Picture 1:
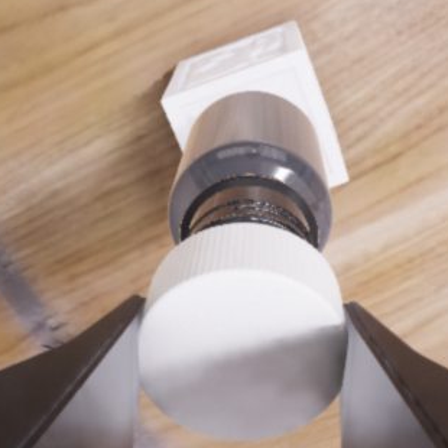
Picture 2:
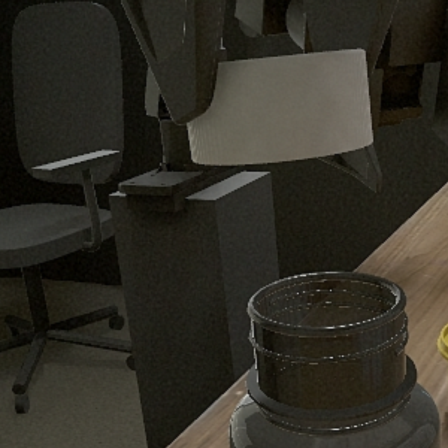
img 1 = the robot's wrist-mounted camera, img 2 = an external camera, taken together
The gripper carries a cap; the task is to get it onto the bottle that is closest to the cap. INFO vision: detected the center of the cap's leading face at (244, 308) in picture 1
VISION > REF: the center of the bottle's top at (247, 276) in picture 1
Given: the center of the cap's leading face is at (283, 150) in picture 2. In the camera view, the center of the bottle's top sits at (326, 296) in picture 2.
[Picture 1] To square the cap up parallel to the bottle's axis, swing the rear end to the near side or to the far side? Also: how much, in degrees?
Far side, 4 degrees
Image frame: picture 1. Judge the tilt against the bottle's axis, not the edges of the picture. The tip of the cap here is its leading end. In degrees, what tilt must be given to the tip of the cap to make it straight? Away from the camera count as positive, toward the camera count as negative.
-4°
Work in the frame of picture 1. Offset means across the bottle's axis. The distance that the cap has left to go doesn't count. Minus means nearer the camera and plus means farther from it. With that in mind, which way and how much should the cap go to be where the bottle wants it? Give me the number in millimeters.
+11.7 mm
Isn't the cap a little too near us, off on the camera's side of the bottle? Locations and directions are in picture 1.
Yes
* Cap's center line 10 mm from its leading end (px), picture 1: (242, 337)
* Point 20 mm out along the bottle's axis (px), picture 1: (244, 326)
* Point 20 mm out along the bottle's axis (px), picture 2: (320, 203)
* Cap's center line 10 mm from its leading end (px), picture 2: (277, 101)
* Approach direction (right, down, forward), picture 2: [0.06, 0.94, 0.33]
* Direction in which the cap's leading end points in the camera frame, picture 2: [0.10, 0.96, 0.27]
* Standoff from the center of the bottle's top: 29.4 mm
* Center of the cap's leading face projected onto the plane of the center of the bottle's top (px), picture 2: (293, 283)
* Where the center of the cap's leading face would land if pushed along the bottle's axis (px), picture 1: (248, 234)
